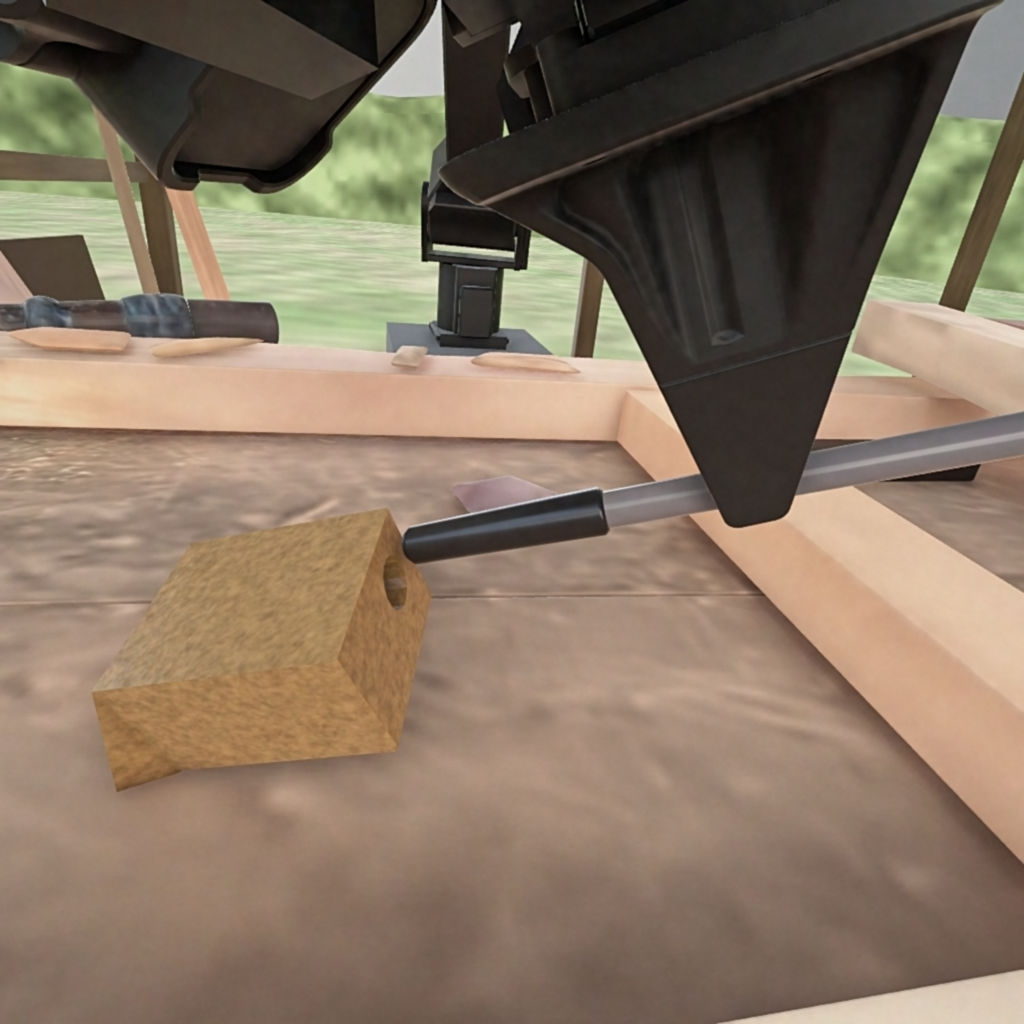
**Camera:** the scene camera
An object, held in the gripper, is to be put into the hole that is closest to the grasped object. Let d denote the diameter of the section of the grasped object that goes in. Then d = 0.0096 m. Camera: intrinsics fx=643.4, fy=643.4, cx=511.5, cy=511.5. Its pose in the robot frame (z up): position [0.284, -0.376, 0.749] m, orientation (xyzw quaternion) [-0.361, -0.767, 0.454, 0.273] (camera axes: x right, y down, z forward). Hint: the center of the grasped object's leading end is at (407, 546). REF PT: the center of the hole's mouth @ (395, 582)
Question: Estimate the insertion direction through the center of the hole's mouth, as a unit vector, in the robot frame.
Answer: [0.45, -0.83, -0.33]
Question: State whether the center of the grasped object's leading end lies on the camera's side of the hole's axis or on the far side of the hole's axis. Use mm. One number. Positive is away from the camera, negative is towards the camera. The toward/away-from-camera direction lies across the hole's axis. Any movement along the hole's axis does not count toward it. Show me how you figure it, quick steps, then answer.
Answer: Leading end at (407, 546), hole at (395, 582)
Gap along the axis ≈ 4.4 mm
Pushed straight in, it lands at (389, 549)
Its miss has a component of 1.7 px towards the camera
Scale that way ≈ 1.89 px/mm
Offset = 1.7 / 1.89 = 0.9 mm
Final answer: -0.9
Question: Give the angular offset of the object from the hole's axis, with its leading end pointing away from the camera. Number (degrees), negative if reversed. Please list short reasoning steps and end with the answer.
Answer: If it were straight, the object would be seen about 68° from end-on
It's seen about 66° from end-on
Its rear end leans 68 - 66 = 2° towards the camera, so its leading end points away from the camera
Final answer: 2
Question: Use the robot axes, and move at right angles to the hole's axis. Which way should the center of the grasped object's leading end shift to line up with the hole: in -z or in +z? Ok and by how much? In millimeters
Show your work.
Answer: Move down in the image ≈ 7.2 mm, along [0.25, 0.47, -0.84]
Move away from the camera ≈ 0.9 mm, along [-0.86, -0.30, -0.42]
z: 7.2 × -0.84 + 0.9 × -0.42 = -6.4 mm
Final answer: 6.4 mm -z
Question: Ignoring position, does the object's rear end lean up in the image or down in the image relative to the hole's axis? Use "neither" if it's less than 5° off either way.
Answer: neither
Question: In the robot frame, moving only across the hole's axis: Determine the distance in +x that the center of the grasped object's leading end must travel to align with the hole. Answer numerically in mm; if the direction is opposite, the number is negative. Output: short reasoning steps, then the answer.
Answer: Move down in the image ≈ 7.2 mm, along [0.25, 0.47, -0.84]
Move away from the camera ≈ 0.9 mm, along [-0.86, -0.30, -0.42]
x: 7.2 × 0.25 + 0.9 × -0.86 = 1.0 mm
Final answer: 1.0
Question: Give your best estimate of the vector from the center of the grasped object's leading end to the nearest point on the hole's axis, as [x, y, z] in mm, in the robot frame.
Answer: [1.0, 3.1, -6.5]
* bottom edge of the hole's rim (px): (399, 610)
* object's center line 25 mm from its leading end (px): (518, 526)
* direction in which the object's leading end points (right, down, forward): [-0.95, 0.18, 0.24]
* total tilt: 2°
